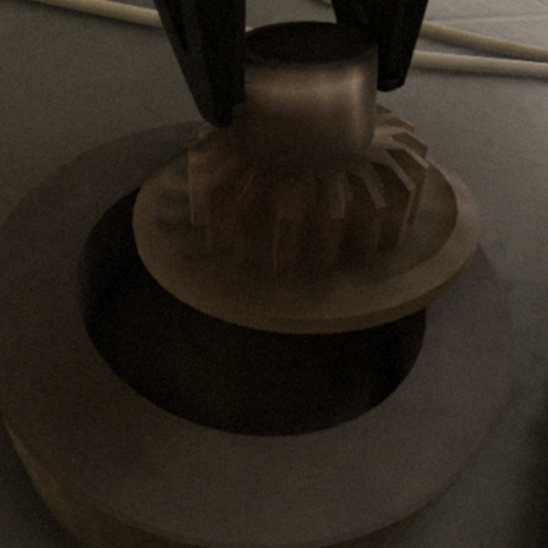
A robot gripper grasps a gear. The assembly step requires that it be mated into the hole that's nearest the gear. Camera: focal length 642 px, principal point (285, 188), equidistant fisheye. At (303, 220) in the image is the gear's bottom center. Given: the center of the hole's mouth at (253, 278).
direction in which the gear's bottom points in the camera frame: [0.03, 0.84, 0.54]
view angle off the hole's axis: 41°
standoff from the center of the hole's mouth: 10 mm
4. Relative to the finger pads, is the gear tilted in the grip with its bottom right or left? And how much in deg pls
right, 1°
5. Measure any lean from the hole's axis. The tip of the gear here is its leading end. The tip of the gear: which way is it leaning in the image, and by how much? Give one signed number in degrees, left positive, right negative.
-10°
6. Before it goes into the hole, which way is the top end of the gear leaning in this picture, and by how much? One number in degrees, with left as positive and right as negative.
10°
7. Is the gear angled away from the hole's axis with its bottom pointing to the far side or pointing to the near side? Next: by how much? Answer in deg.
near side, 7°
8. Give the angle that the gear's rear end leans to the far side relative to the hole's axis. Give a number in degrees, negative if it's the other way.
7
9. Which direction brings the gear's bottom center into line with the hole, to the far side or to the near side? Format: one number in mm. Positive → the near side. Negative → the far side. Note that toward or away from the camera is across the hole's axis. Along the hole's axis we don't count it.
12
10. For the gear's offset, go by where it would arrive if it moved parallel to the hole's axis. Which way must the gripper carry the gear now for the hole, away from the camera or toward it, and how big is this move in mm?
Toward the camera, 12 mm.
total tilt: 13°
